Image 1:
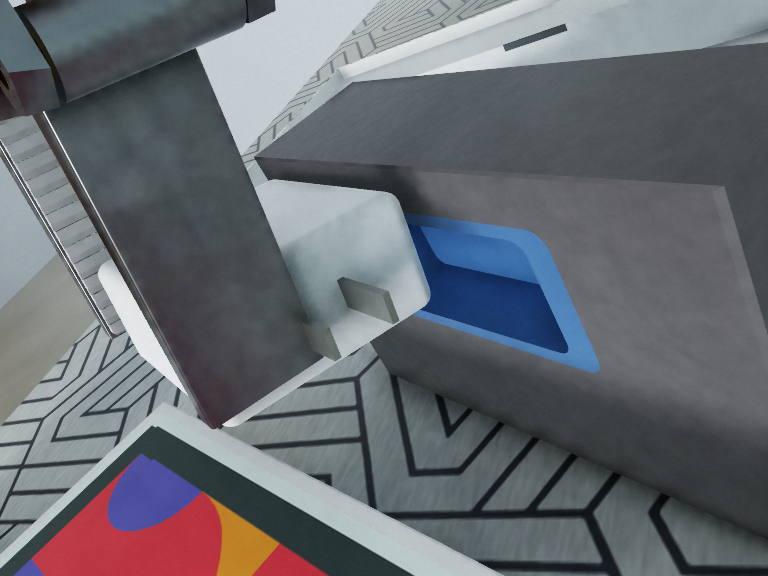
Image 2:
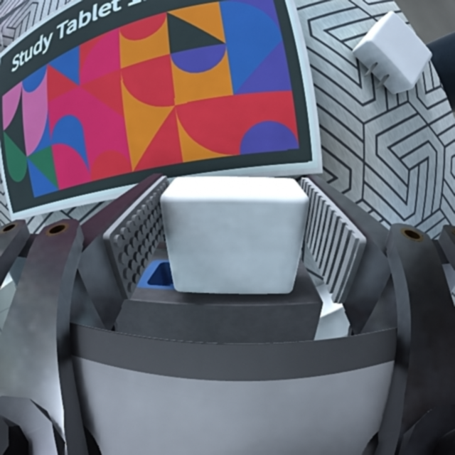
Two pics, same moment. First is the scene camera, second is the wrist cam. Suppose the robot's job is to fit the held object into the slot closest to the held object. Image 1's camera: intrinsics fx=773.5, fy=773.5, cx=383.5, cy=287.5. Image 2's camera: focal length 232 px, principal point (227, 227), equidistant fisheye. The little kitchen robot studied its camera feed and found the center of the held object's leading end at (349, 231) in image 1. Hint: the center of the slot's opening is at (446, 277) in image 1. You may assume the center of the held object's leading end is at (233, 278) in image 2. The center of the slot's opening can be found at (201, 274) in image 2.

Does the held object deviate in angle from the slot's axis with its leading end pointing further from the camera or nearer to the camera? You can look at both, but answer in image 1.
further
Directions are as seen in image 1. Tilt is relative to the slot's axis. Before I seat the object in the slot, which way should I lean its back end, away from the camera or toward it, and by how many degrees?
Away from the camera, by 3 degrees.
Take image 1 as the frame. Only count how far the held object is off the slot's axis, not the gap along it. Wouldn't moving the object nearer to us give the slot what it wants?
Yes
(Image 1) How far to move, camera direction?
10 mm toward the camera.
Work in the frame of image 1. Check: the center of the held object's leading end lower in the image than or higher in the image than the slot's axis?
higher
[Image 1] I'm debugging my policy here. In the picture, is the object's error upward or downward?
Upward
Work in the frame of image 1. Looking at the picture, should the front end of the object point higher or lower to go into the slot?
higher
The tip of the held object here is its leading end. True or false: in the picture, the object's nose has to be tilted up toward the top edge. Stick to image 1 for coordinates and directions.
True
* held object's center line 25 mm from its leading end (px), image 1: (257, 282)
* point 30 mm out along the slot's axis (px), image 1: (351, 367)
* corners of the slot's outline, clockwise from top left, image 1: (343, 213), (520, 242), (573, 356), (396, 302)
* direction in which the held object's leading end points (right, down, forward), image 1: [0.78, -0.47, 0.41]
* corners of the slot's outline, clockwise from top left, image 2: (160, 262), (252, 263), (254, 287), (145, 284)
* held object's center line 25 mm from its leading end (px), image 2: (234, 237)
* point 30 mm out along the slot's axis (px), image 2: (197, 225)
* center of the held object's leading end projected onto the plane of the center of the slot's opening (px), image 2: (233, 288)
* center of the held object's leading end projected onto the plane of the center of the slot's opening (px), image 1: (367, 216)
